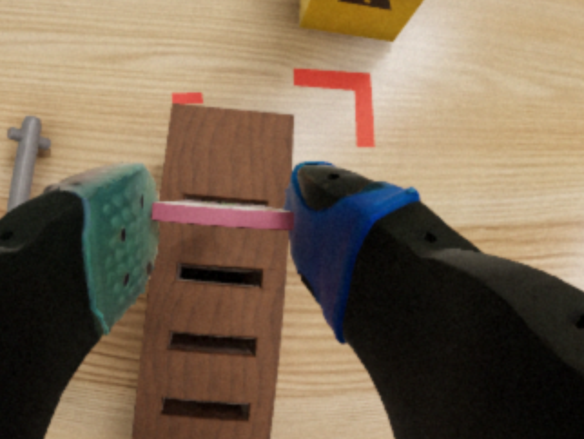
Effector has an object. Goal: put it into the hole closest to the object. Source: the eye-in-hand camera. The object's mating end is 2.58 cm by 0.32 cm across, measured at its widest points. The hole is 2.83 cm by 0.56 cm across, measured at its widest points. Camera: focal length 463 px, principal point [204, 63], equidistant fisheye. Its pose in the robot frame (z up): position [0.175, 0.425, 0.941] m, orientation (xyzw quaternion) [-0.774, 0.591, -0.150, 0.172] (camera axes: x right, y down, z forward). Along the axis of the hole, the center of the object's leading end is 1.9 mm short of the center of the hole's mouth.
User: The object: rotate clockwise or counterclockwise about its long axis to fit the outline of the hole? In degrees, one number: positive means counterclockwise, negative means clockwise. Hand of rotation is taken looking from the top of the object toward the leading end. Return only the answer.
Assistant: -1.0

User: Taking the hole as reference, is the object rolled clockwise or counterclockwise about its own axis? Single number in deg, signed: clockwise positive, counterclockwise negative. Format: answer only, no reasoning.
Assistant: -1.0

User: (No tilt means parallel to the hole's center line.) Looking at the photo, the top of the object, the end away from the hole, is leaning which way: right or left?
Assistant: left

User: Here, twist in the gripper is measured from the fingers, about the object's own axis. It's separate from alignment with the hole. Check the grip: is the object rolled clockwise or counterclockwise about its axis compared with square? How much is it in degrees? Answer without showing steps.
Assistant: Clockwise, 5.7°

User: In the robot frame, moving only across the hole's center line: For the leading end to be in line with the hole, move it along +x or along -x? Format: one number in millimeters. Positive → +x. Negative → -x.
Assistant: +0.3

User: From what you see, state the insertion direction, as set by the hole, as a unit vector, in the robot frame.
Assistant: [0.00, 0.00, -1.00]

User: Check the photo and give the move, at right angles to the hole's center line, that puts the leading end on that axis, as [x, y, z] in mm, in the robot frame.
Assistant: [0.3, -0.2, 0.0]

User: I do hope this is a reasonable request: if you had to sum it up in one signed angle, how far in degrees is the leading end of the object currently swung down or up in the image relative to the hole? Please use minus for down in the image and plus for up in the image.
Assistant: +10.0°

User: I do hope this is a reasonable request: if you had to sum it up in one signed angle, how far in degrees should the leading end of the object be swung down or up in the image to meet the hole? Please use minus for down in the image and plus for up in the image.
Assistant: -10.0°

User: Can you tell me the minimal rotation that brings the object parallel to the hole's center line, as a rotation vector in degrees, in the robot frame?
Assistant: [2, 11, 0]

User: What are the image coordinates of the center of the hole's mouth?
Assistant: [225, 207]

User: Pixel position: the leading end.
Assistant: [224, 207]

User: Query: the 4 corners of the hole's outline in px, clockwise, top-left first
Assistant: [184, 194], [267, 201], [266, 219], [182, 212]

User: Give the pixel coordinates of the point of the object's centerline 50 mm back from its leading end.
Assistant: [223, 212]

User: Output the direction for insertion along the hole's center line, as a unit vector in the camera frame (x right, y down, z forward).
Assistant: [-0.03, 0.44, 0.90]

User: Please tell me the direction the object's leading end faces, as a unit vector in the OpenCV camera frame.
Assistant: [0.05, 0.28, 0.96]

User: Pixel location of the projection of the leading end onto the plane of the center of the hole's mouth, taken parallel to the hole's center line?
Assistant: [224, 208]
